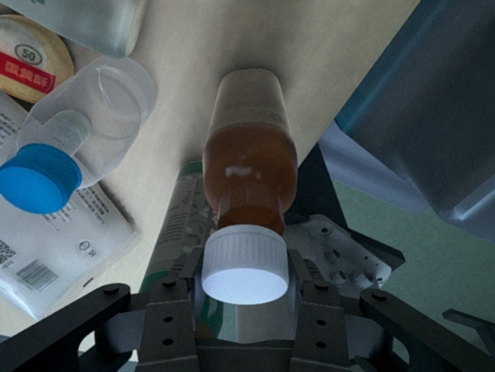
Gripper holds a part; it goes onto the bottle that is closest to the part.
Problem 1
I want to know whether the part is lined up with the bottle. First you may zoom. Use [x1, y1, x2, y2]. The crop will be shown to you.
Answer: [170, 160, 330, 320]
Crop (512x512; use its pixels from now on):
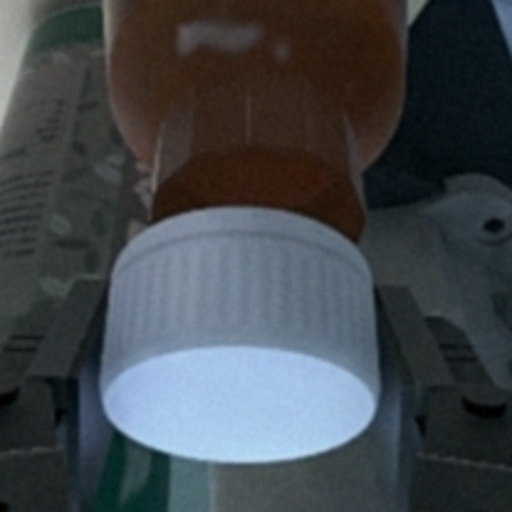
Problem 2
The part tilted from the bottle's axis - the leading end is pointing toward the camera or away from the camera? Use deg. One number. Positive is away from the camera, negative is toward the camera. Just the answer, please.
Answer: -10.0
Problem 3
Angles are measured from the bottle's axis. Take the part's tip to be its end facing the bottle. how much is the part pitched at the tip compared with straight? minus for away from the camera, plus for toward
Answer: +10.0°
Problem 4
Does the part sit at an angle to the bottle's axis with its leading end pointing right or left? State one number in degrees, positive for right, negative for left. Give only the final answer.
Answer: 0.5
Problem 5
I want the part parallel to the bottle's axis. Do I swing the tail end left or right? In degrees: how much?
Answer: right, 0.5 degrees
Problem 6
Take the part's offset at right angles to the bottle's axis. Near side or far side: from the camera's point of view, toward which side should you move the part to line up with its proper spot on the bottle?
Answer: Near side
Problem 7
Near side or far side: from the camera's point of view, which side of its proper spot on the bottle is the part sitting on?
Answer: Far side
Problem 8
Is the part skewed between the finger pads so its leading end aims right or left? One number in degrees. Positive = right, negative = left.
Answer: -0.1
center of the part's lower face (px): [241, 276]
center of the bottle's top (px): [256, 224]
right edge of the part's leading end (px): [370, 278]
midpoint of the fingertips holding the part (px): [241, 355]
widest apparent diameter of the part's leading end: 256 px
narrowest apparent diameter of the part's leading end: 136 px
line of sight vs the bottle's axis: 45.8 degrees
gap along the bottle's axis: 6 mm
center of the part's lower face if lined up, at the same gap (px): [256, 252]
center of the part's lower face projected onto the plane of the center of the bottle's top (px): [242, 248]
